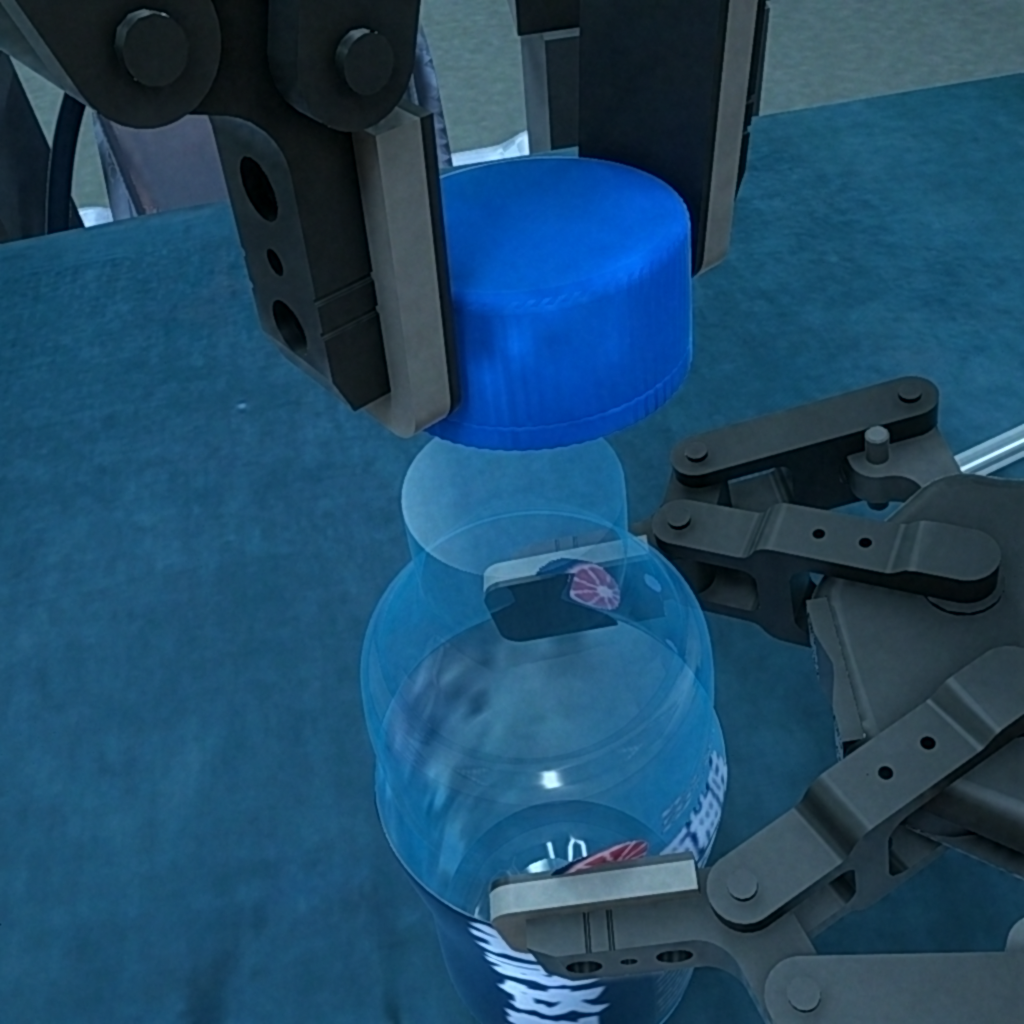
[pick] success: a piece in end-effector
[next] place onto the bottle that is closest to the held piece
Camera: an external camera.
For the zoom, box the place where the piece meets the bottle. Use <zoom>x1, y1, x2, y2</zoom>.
<zoom>340, 80, 950, 690</zoom>
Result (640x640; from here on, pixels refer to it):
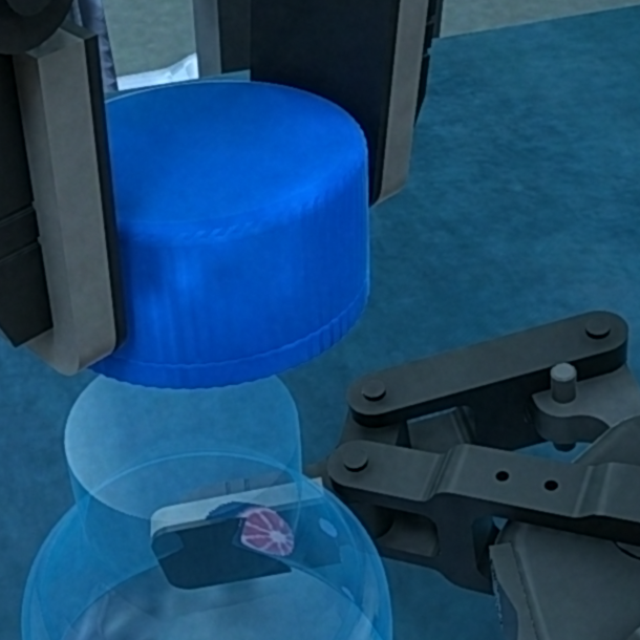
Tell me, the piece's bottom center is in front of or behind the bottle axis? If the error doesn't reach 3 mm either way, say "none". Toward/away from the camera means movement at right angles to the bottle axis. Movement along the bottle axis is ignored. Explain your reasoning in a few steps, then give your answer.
Bottom at (206, 294), bottle at (180, 426)
Gap along the axis ≈ 24.4 mm
Pushed straight on, it lands at (216, 422)
Its miss has a component of 0.3 px away from the viewer
Scale that way ≈ 5.22 px/mm
Offset = 0.3 / 5.22 = 0.1 mm
=> none
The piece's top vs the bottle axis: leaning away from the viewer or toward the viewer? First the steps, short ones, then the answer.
If it were straight, the piece would be seen about 48° from end-on
It's seen about 58° from end-on
Its top leans 58 - 48 = 10° away from the viewer, so its bottom points toward the viewer
=> Away
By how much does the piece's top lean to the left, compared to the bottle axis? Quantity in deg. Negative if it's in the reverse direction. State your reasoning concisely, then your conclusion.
Bottom at (206, 294)
20 mm back along its center line: (190, 146)
If it were straight, that would be at (195, 161)
The difference has a component of 3.1 px to the left
At about 8.75 px/mm, that's 3.1 / 8.75 = 0.4 mm
Its top leans asin(0.4 / 20) = 1° that way, so its bottom points to the right
=> 1
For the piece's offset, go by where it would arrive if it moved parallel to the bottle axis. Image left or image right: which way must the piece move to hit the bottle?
Image left
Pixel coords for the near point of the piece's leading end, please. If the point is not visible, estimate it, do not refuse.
(217, 389)
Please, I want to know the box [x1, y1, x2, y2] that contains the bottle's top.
[66, 344, 298, 520]
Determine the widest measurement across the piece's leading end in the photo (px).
322 px
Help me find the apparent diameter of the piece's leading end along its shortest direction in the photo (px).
172 px
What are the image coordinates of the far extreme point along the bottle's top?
(173, 343)
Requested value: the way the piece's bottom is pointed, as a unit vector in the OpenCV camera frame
[0.11, 0.77, 0.63]
